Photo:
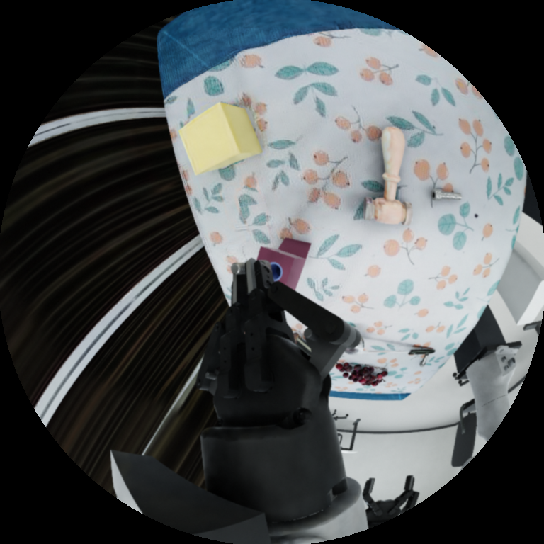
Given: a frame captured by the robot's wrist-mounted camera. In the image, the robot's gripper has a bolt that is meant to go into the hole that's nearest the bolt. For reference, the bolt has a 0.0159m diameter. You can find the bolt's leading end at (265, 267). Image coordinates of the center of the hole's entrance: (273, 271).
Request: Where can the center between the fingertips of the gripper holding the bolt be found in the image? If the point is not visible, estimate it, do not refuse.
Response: (250, 275)
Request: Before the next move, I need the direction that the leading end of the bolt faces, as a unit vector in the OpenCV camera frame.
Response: [0.48, -0.03, 0.88]
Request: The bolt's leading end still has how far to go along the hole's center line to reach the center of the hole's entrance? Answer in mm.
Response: Can't tell exactly at this size: about 10 to 32 mm. A closer look would help.
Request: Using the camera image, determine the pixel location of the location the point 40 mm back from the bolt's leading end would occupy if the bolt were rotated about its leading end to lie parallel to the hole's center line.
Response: (245, 269)
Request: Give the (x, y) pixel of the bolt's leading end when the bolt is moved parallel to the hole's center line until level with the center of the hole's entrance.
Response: (271, 267)
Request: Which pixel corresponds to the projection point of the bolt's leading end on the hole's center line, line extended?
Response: (267, 272)
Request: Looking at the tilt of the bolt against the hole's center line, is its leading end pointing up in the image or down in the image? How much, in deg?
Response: down, 1°
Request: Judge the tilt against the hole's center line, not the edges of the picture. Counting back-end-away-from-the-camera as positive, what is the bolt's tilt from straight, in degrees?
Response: 5 degrees
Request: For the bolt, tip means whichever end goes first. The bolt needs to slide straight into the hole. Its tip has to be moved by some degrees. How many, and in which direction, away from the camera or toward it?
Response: 5 degrees, away from the camera.
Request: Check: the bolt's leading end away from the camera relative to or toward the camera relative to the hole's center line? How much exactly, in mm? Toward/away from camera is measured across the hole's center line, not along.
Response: away, 2.1 mm
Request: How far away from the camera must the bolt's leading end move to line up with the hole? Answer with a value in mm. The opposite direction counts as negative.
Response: -2.1
